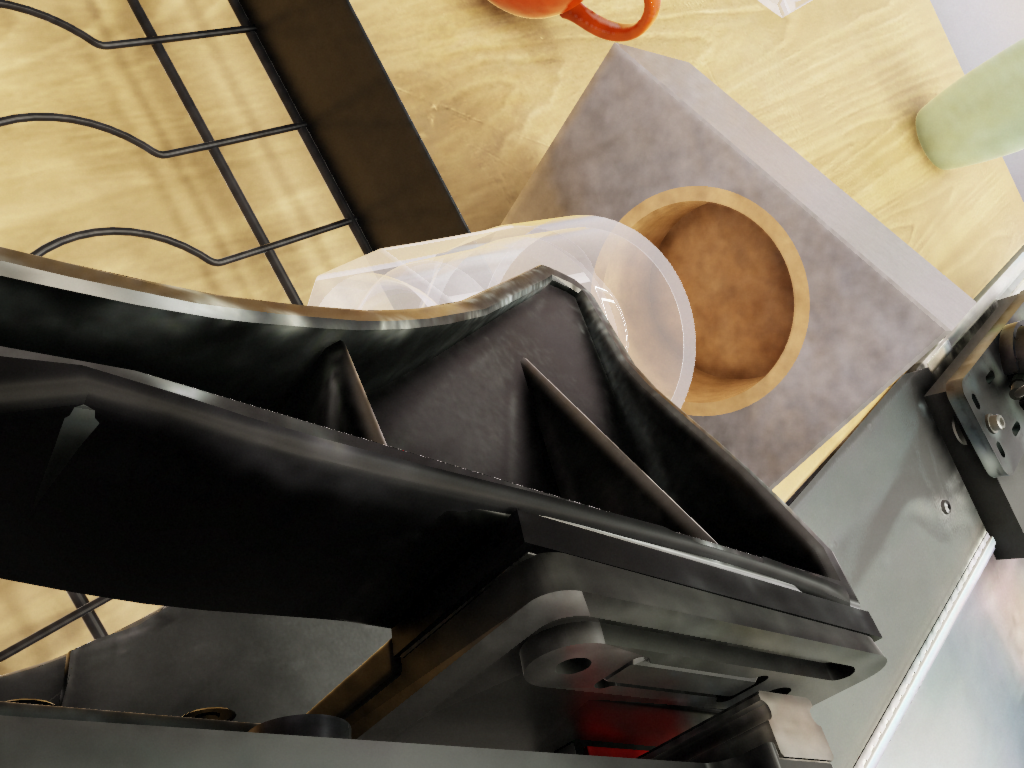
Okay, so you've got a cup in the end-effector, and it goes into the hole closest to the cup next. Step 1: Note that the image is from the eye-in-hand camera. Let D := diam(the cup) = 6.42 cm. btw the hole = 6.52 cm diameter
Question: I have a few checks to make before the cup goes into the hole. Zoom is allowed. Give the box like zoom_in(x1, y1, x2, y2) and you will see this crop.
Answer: zoom_in(400, 130, 900, 630)
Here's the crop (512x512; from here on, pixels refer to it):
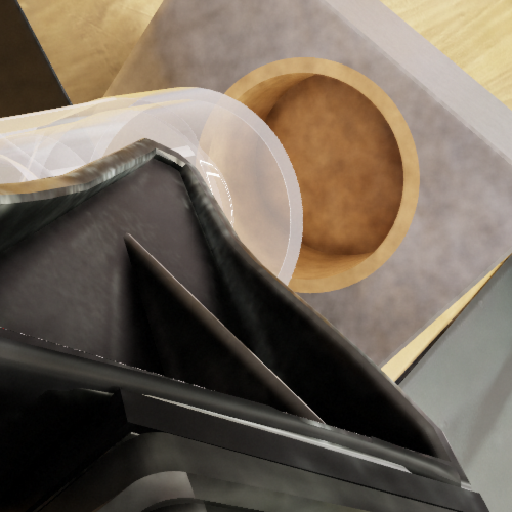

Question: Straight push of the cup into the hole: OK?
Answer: No. Swing the cup's tail end 4° down in the image, pivoting on its leading end. Move the cup 2.8 mm toward the camera. Then guide it straight in.
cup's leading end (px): [182, 217]
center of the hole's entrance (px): [298, 178]
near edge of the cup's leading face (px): [297, 179]
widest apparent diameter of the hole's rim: 207 px
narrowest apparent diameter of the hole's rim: 194 px
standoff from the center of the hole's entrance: 66.4 mm
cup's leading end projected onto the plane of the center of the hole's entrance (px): [290, 181]
